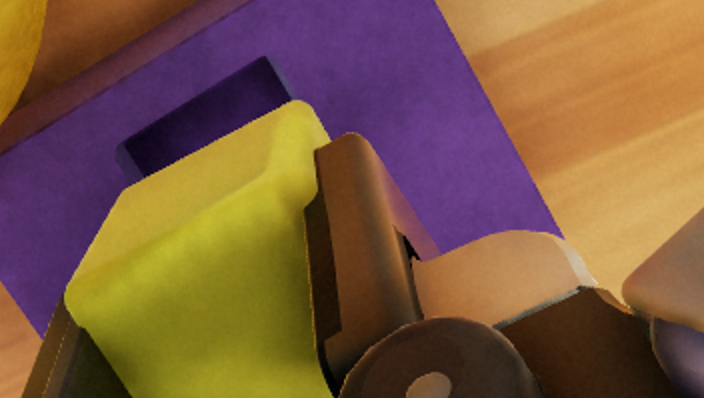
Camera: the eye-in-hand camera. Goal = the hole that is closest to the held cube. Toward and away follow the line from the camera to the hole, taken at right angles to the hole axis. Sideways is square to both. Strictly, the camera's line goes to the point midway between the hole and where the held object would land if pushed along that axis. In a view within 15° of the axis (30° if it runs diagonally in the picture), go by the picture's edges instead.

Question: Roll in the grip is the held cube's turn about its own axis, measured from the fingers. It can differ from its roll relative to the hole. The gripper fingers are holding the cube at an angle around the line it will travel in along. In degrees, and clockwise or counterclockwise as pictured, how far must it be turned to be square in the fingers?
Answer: 2.2 degrees, counterclockwise
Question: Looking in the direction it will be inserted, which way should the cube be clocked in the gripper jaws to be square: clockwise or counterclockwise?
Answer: Counterclockwise
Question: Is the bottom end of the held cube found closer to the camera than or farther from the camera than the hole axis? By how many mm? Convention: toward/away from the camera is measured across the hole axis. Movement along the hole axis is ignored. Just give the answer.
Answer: 0.5 mm closer
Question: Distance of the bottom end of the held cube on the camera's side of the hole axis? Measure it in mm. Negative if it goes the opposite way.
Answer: 0.5
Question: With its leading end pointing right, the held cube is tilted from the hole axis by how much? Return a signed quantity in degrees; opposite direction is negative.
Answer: 13.2
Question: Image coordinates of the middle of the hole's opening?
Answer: (237, 176)
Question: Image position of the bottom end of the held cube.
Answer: (262, 233)
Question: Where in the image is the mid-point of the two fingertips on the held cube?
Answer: (256, 285)
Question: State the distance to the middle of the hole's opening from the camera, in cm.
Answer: 13.9 cm
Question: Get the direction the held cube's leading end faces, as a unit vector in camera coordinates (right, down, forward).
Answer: [0.12, -0.19, 0.97]
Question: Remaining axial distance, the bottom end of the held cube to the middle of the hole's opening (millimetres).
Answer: 25.0 mm
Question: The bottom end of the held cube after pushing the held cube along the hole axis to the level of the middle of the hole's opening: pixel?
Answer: (235, 174)
